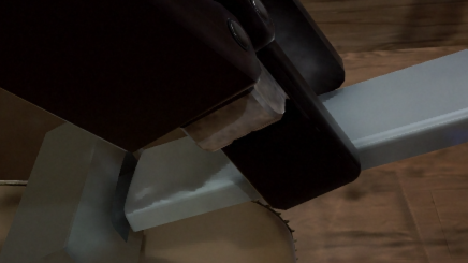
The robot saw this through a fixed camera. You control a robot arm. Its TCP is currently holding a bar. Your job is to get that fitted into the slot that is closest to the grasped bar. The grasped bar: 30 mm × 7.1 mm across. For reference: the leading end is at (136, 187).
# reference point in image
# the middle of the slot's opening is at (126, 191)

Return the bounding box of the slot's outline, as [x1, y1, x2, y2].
[111, 151, 141, 239]

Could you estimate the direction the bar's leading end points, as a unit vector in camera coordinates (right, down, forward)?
[-0.89, 0.26, 0.37]

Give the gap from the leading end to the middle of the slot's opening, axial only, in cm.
0.36

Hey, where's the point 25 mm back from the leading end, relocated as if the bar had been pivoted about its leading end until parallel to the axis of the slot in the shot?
(222, 149)

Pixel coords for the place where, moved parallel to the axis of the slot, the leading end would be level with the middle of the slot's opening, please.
(124, 192)

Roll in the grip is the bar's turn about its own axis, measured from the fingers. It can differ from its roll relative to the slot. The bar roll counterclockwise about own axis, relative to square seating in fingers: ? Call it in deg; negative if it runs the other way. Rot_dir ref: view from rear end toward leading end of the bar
-9

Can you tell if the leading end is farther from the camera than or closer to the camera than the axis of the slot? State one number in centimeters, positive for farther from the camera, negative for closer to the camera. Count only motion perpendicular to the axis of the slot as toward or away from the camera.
-0.09

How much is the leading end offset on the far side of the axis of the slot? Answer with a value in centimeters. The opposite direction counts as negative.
-0.09

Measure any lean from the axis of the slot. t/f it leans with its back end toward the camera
false

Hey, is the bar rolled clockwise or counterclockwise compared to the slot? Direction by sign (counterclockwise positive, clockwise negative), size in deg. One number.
-6

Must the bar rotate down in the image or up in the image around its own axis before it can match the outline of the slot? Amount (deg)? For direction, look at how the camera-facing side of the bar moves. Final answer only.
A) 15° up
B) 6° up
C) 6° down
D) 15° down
C

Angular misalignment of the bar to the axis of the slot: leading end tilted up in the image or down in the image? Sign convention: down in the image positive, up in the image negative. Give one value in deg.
-7

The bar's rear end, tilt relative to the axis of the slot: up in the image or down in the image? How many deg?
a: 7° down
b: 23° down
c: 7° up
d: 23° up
a

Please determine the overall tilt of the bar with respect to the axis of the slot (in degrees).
8
